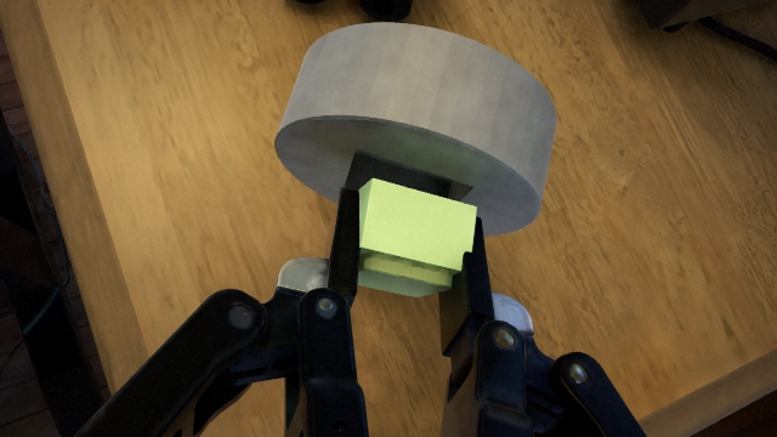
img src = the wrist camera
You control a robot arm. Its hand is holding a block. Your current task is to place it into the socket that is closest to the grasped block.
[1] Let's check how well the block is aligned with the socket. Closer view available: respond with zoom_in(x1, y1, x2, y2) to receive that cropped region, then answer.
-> zoom_in(280, 40, 580, 340)
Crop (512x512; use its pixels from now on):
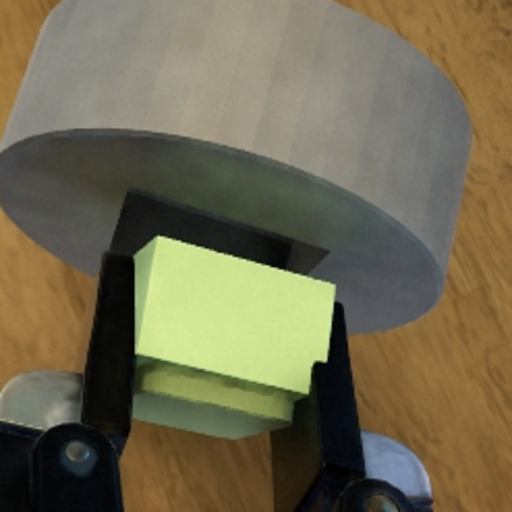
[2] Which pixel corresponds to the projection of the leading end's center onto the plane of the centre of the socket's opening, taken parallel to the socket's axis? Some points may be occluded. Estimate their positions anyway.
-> (227, 228)
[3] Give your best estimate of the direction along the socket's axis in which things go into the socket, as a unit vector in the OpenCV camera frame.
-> [0.26, -0.92, 0.30]
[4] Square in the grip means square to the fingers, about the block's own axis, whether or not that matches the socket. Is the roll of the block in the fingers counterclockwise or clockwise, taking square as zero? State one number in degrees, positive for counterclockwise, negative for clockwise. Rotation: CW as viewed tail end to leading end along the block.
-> -8
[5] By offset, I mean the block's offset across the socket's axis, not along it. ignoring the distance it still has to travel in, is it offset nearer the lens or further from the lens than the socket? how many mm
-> nearer the lens, 13.8 mm
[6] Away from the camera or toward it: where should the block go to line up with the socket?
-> Away from it
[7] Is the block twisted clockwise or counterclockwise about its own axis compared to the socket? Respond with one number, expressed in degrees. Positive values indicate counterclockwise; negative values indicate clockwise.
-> -11
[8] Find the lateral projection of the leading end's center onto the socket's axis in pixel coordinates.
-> (195, 303)
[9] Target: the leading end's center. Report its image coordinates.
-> (212, 283)
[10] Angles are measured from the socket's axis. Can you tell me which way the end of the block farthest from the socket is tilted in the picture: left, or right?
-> Right
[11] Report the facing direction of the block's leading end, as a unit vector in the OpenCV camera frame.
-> [0.15, -0.95, 0.28]
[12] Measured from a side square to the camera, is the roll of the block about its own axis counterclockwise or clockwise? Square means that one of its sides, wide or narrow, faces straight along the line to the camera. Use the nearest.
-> clockwise
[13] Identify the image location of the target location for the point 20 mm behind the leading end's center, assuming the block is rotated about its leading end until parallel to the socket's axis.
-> (183, 392)
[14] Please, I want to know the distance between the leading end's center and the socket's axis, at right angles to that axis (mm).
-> 14.0 mm
